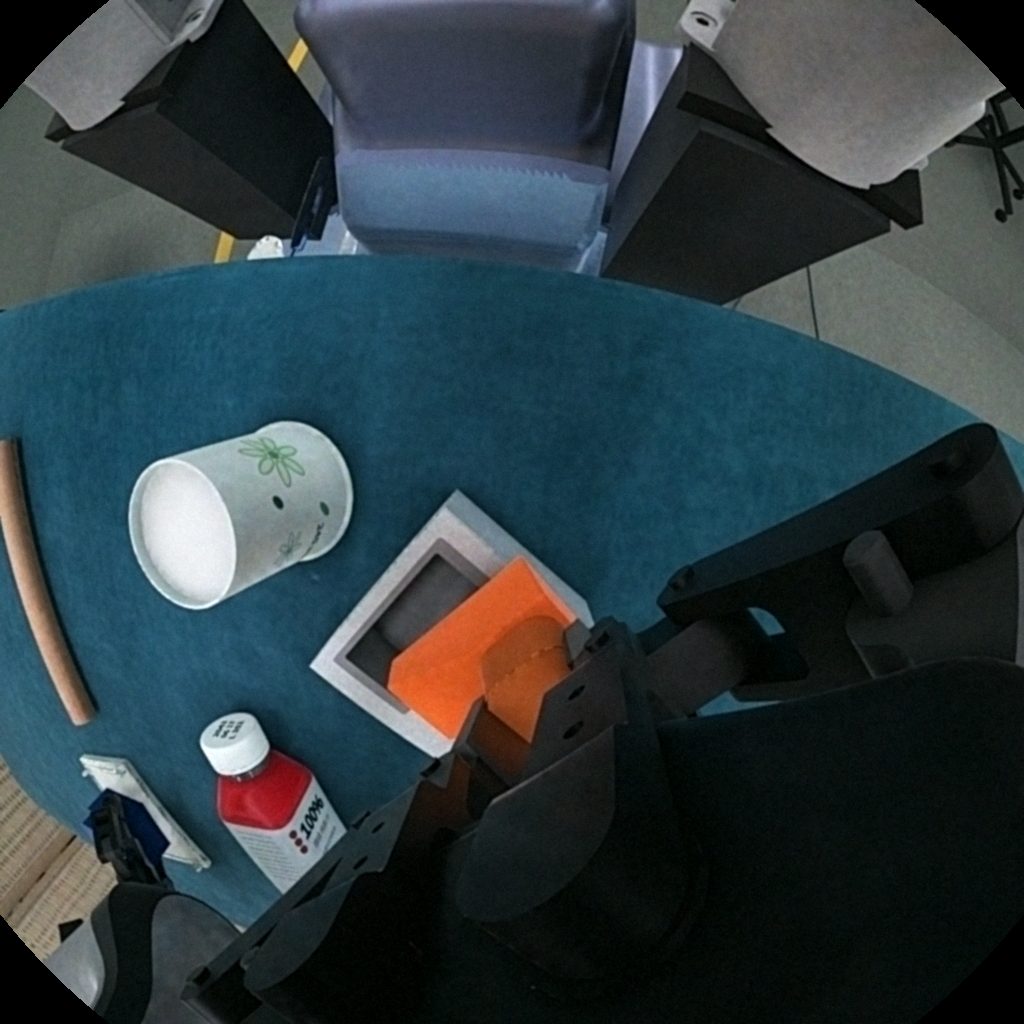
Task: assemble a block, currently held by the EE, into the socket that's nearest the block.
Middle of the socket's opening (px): (419, 635)
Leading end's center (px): (482, 640)
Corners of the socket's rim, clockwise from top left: (436, 551), (505, 609), (406, 704), (343, 657)
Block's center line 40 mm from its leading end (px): (494, 700)
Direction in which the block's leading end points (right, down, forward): [-0.15, -0.18, 0.97]
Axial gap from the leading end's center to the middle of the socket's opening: 14.8 mm

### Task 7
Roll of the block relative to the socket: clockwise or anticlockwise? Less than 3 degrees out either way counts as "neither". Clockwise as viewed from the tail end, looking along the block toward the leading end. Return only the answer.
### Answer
Clockwise

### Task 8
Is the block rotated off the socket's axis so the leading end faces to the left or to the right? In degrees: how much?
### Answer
Left, 8 degrees

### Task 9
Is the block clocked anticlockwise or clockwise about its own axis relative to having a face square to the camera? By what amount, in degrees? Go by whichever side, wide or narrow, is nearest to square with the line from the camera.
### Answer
Anticlockwise, 31 degrees

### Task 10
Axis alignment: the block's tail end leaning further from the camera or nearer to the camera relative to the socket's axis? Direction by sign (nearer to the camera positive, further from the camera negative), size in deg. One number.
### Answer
4

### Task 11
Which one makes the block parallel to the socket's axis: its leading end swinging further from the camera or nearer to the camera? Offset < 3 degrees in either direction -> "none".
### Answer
Nearer

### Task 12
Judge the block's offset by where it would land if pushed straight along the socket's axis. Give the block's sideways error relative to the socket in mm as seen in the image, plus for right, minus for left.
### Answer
+24.2 mm

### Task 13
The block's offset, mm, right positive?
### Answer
24.2 mm

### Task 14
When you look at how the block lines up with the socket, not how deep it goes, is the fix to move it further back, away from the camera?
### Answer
Yes

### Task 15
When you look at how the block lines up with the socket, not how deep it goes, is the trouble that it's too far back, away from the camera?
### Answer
No
